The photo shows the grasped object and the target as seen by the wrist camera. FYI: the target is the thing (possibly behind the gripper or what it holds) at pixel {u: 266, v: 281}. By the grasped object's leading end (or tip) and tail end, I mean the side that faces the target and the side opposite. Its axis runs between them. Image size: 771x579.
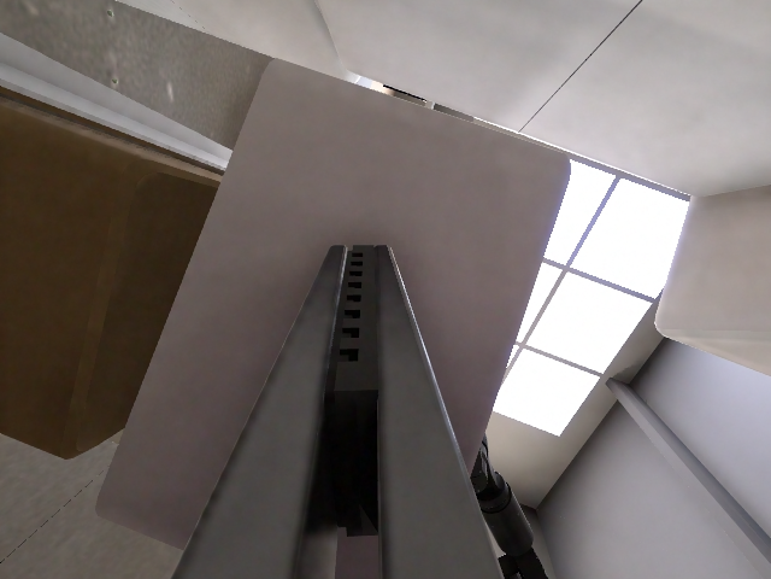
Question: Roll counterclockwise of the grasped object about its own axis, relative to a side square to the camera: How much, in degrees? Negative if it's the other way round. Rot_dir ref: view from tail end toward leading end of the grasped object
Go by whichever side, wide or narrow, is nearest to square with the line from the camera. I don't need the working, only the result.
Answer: +3
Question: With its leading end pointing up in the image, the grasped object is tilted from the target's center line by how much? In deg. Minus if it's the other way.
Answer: -1
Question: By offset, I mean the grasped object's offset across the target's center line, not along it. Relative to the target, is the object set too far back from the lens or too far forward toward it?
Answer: Too far back from the lens, 15.8 mm.
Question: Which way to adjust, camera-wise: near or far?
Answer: Near.
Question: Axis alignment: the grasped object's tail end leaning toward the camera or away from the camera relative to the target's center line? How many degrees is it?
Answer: 1° toward
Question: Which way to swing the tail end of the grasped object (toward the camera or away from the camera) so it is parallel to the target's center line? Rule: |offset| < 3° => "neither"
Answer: neither
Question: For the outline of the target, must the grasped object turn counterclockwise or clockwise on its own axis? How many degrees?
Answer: 12° counterclockwise
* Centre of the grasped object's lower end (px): x=308, y=296
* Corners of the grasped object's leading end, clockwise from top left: x=276, y=40, x=362, y=239, x=317, y=364, x=83, y=534
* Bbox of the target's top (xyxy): [65, 158, 333, 469]
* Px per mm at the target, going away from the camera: 0.7
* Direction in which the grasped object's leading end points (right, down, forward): [-0.94, -0.34, 0.04]
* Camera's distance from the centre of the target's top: 18.1 cm
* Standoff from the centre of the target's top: 19.5 mm
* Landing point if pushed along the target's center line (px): x=276, y=284
